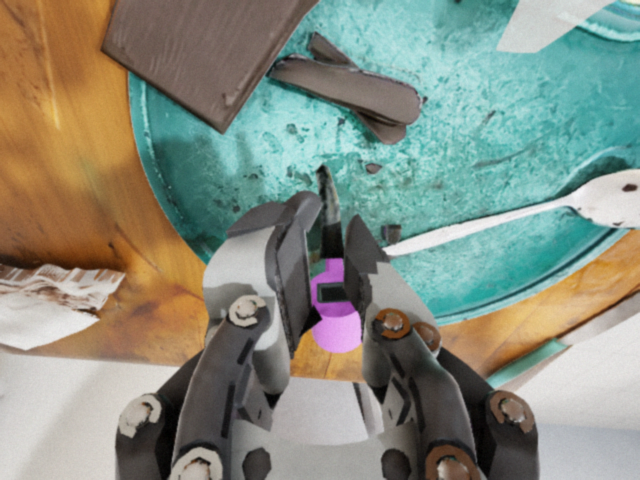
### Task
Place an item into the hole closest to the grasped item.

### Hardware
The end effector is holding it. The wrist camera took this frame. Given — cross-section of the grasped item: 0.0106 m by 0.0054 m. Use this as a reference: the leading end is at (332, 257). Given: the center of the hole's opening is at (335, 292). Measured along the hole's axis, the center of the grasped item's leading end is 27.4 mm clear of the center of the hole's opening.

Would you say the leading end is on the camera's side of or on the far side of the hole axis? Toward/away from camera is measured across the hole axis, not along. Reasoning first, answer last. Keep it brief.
Leading end at (332, 257), hole at (335, 292)
Gap along the axis ≈ 27.4 mm
Pushed straight in, it lands at (335, 297)
Its miss has a component of 5.8 px towards the camera
Scale that way ≈ 1.64 px/mm
Offset = 5.8 / 1.64 = 3.5 mm
=> Camera's side
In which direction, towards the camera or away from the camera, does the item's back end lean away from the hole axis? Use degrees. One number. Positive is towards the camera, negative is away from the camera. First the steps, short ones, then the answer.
Leading end at (332, 257)
30 mm back along its center line: (326, 190)
If it were straight, that would be at (327, 197)
The difference has a component of 8.9 px away from the camera
At about 1.5 px/mm, that's 8.9 / 1.5 = 5.9 mm
Its back end leans asin(5.9 / 30) = 11° that way, so its leading end points towards the camera
=> -11
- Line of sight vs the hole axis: 39°
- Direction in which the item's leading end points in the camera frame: [0.09, 0.86, 0.50]
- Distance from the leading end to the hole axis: 3.6 mm
